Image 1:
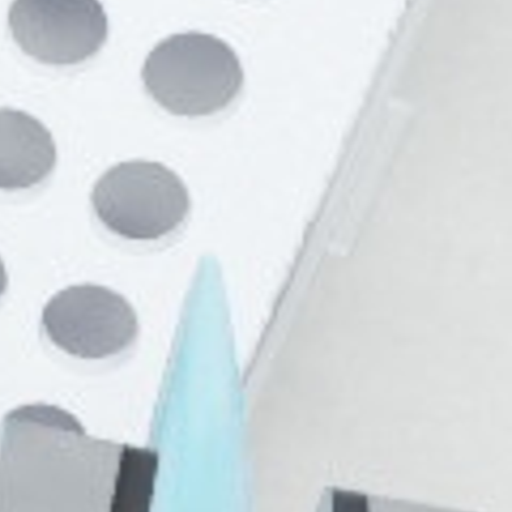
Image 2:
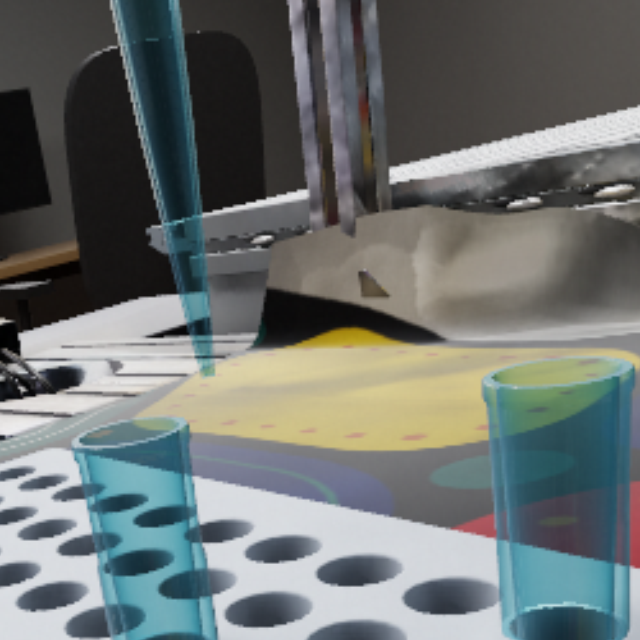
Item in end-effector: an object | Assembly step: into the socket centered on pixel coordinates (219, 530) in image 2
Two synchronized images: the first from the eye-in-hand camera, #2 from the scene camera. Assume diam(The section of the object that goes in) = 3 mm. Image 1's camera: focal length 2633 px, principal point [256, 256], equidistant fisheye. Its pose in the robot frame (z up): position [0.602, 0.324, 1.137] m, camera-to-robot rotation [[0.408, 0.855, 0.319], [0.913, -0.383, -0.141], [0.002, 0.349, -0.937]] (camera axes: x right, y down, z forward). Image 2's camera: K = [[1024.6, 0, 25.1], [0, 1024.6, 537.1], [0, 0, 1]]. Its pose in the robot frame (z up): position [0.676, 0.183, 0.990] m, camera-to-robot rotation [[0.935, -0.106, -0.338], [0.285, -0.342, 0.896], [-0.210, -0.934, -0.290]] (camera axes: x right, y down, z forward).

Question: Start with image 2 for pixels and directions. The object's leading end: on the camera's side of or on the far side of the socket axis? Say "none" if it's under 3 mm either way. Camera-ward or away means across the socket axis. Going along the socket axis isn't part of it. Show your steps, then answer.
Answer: Image 2: leading end at [208, 376], socket at [219, 530]
Image 1: leading end at [208, 263], socket at [138, 209]
Let g be the gap along the axis, d the offset away from image 2's camera, and s the offset to the right in image 2
s ≈ 1.5 mm
In image 2 it looks 16.9 mm out along the axis: 0.95 g + 0.32 d = 16.9
In image 1 it looks 5.2 mm across the axis (right is positive): 0.76 d + 0.65 s = 5.2
Solving: g = 15.9 mm, d = 5.6 mm
Answer: far side
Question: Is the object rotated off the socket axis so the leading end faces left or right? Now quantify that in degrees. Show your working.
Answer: Leading end at [208, 376]
30 mm back along its center line: [159, 85]
If it were straight, that would be at [161, 85]
The difference has a component of 1.9 px left
At about 10.13 px/mm, that's 1.9 / 10.13 = 0.2 mm
Its tail end leans asin(0.2 / 30) = 0° that way
Answer: 0 degrees
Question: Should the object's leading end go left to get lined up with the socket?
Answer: yes
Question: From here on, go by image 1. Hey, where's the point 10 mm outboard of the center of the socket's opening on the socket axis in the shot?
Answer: [133, 256]
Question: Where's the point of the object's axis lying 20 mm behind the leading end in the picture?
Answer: [201, 378]
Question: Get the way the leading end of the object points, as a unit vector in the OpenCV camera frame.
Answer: [0.01, -0.35, 0.94]
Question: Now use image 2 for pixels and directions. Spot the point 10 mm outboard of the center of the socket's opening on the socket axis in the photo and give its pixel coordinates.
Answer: [204, 442]
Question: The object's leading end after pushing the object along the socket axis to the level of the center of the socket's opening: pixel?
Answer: [230, 513]
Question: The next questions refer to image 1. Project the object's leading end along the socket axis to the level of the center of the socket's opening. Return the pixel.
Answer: [212, 187]
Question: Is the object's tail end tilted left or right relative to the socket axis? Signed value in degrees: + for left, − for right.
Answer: 1
